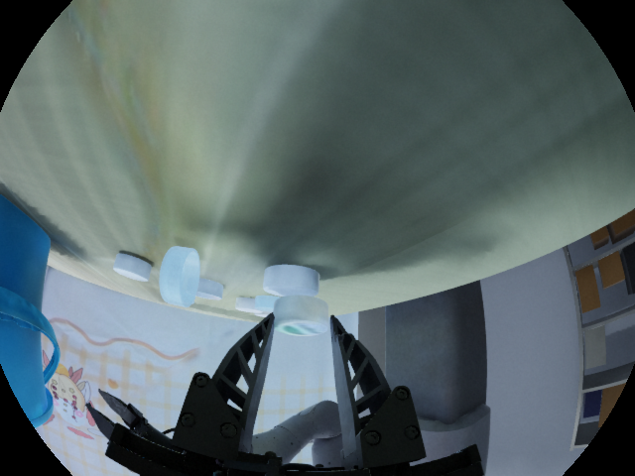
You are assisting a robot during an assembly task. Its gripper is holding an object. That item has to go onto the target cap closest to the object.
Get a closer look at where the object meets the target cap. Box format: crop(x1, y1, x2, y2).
crop(250, 260, 380, 390)
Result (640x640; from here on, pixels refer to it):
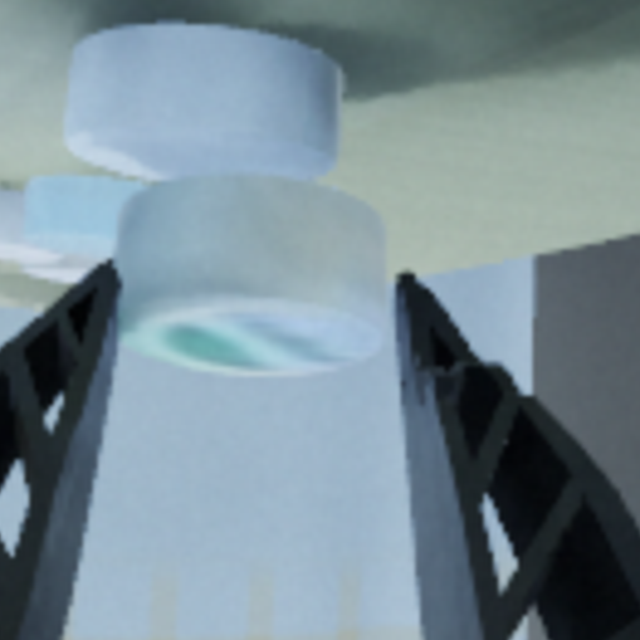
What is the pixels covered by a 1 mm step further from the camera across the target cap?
1.6
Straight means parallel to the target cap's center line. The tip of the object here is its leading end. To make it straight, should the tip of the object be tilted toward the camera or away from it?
The tip should be tilted 14° toward the camera.
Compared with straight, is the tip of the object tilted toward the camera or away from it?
The tip is tilted 14° away from the camera.
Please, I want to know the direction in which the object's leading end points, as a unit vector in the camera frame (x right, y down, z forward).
[0.02, -0.78, 0.63]
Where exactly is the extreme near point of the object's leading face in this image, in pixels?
(259, 171)
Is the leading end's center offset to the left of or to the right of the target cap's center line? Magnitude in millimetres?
right, 6.9 mm
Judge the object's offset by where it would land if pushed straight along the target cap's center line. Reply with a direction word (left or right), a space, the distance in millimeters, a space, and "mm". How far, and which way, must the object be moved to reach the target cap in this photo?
left 6.9 mm
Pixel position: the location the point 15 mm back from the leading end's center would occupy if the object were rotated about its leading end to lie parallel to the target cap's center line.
(245, 349)
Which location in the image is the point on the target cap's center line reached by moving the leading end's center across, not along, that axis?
(195, 223)
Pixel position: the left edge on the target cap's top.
(64, 151)
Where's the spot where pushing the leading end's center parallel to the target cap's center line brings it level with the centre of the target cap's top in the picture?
(255, 167)
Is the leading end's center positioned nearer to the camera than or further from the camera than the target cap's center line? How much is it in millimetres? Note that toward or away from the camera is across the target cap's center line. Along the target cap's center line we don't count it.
Hard to tell from this view: somewhere between 6.0 mm nearer and 7.0 mm further. I'd look again from closer, or from another side.
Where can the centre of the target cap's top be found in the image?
(200, 163)
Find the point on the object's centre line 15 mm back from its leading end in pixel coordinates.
(246, 344)
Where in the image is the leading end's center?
(252, 227)
